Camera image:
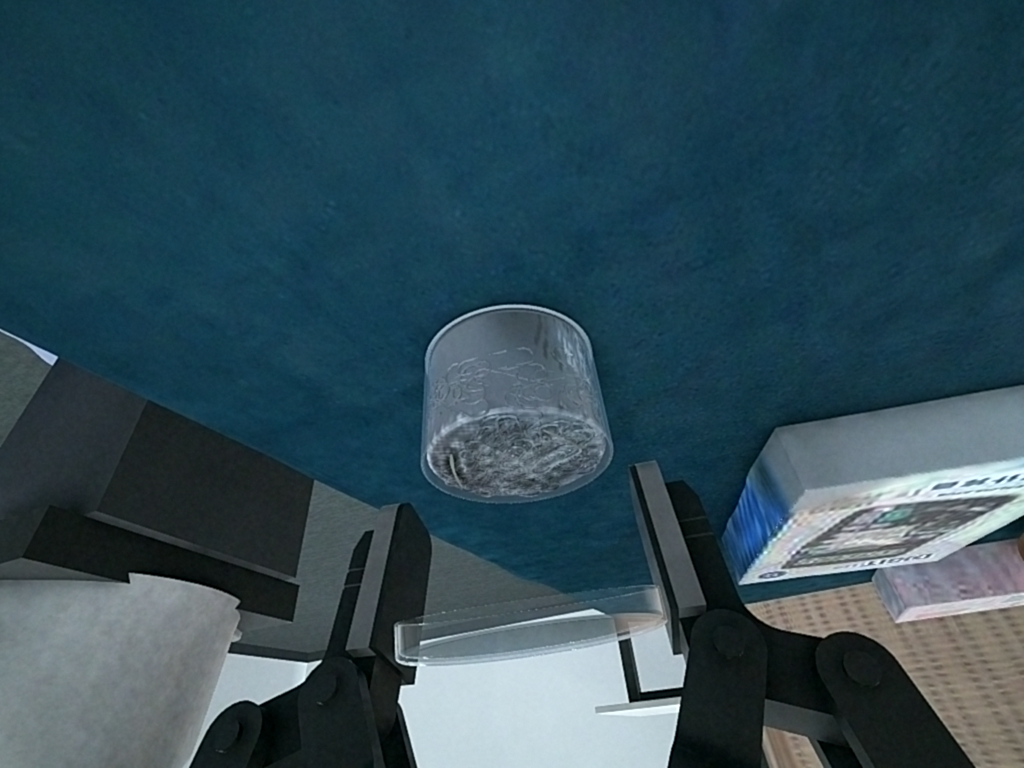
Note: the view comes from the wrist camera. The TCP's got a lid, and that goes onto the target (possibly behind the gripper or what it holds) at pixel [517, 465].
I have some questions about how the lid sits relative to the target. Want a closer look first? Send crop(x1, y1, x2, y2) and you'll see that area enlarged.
crop(150, 278, 640, 768)
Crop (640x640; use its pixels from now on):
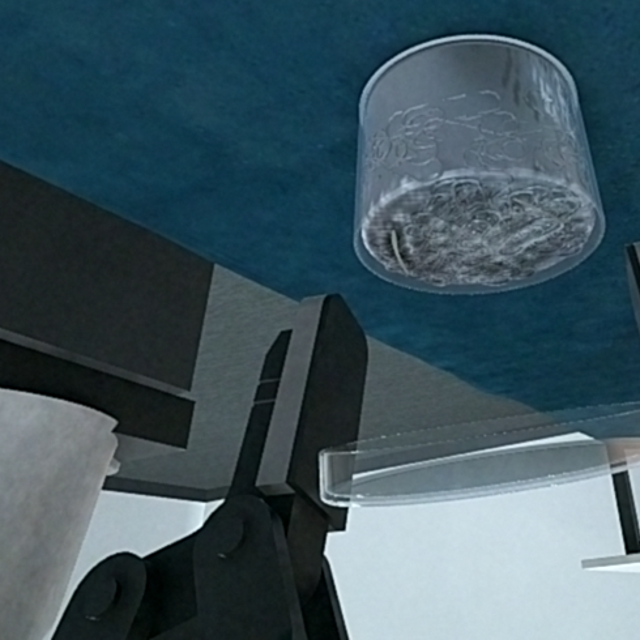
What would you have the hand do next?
Tilt the lid's rear end 3.0° left and 15.1° to the near side, pivoting on its leading end. Shift the lid 13.3 mm to the far side. Then slide it straight on.
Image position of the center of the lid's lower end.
(493, 424)
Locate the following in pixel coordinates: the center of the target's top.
(480, 244)
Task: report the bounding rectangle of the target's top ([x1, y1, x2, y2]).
[353, 174, 605, 296]
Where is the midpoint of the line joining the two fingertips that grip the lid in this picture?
(486, 303)
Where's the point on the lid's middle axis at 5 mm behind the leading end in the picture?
(497, 456)
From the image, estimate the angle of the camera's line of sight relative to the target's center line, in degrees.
62.4°
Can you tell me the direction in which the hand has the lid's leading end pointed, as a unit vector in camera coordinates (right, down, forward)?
[-0.13, -0.92, 0.37]
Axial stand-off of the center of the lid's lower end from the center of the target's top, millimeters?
42.0 mm
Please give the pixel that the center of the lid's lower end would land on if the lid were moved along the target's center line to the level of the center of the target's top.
(476, 215)
